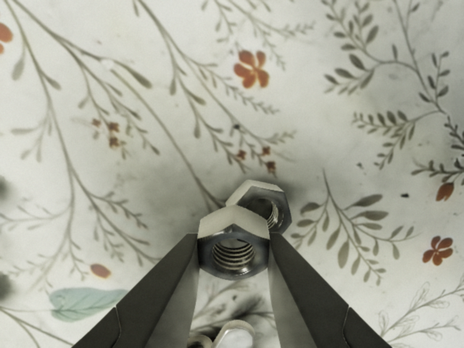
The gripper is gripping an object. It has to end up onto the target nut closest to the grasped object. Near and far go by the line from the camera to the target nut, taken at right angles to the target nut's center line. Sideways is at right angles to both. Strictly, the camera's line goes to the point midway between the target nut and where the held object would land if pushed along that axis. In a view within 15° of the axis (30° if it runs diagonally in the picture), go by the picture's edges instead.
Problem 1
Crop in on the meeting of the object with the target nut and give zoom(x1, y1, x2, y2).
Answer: zoom(130, 130, 340, 340)
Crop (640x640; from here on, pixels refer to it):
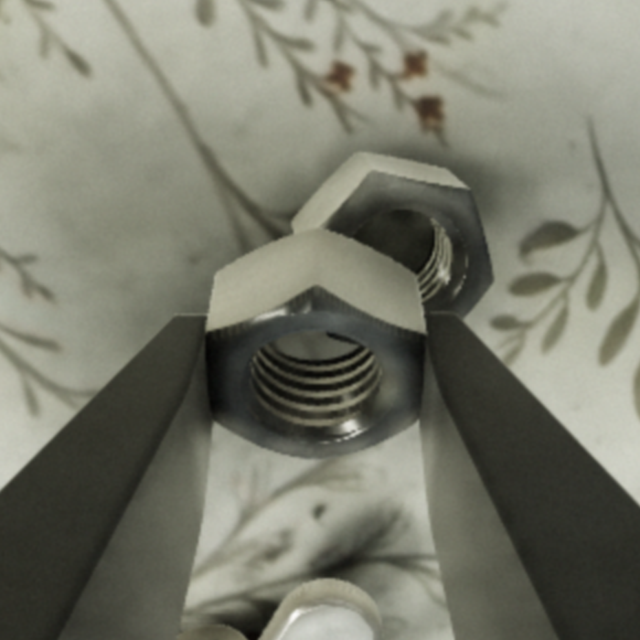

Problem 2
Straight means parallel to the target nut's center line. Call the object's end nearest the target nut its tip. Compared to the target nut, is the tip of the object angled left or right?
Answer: Right.

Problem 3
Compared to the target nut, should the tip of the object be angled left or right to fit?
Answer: Left.

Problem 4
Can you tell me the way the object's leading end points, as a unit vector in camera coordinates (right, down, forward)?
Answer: [0.01, -0.49, 0.87]

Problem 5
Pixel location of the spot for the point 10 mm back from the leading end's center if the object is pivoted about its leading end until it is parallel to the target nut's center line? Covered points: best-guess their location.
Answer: (328, 351)

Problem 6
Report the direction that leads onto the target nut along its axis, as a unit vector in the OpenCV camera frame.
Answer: [-0.13, -0.22, 0.97]

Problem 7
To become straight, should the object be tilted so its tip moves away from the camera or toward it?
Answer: It should be tilted so its tip moves away from the camera.

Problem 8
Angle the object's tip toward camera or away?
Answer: away

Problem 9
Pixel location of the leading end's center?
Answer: (315, 309)

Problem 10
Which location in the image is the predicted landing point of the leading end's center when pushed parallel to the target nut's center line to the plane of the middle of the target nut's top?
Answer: (311, 294)

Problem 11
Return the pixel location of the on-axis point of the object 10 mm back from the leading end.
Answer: (315, 374)

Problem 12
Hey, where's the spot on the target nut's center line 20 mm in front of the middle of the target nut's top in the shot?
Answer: (450, 346)
